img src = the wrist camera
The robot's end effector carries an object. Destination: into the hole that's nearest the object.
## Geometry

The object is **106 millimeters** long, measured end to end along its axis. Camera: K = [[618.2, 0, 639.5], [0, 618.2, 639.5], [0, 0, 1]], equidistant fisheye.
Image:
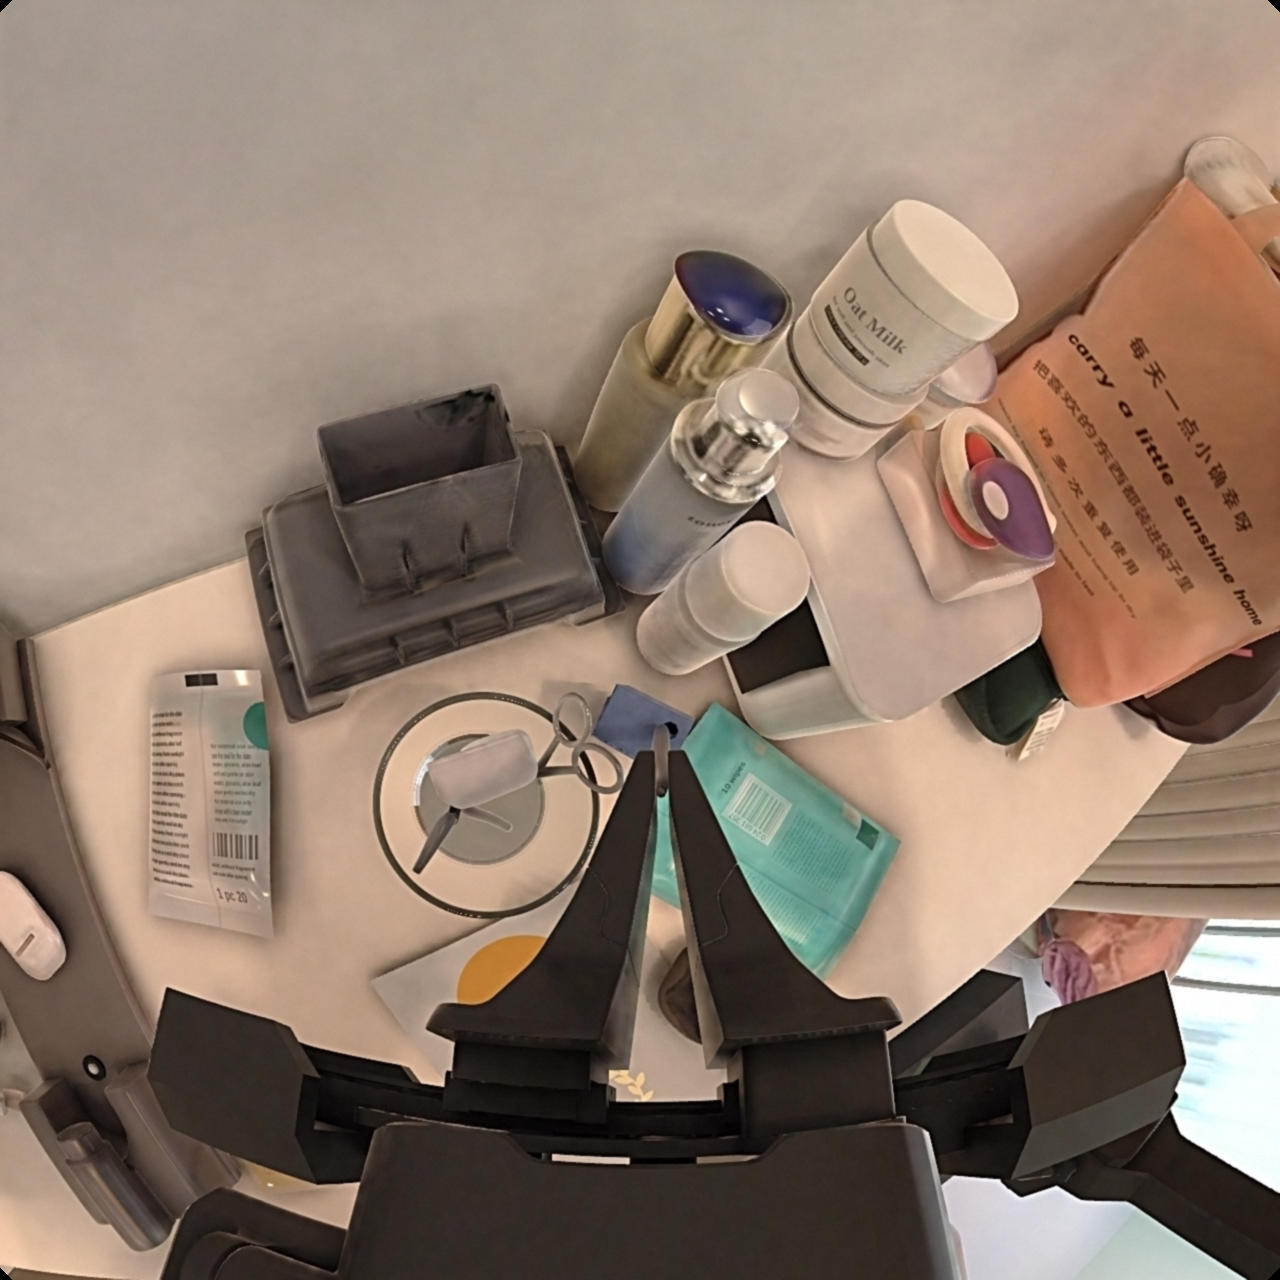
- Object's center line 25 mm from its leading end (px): (661, 740)
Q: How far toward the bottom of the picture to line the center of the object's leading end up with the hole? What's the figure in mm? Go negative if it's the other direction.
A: 0
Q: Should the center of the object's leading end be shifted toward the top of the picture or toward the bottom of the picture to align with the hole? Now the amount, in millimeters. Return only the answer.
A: 0 mm
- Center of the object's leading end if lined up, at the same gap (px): (669, 730)
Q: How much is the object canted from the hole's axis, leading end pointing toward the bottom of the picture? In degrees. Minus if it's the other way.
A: -4
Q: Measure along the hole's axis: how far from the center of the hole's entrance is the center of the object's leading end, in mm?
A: Hard to tell from nearly end-on: probably 0 to 24 mm. A side view would settle it.
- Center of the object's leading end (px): (661, 730)
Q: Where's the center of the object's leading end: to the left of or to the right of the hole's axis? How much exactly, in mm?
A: Left, 3 mm
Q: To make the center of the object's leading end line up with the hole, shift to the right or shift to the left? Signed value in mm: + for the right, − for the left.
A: +3
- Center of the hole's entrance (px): (669, 730)
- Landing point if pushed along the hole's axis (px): (662, 730)
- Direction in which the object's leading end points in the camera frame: [0.03, 0.01, 1.00]
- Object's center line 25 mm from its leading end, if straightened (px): (656, 734)
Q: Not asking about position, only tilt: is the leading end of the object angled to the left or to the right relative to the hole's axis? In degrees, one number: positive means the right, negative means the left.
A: -4
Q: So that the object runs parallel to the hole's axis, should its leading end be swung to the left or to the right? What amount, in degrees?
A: Right, 4 degrees
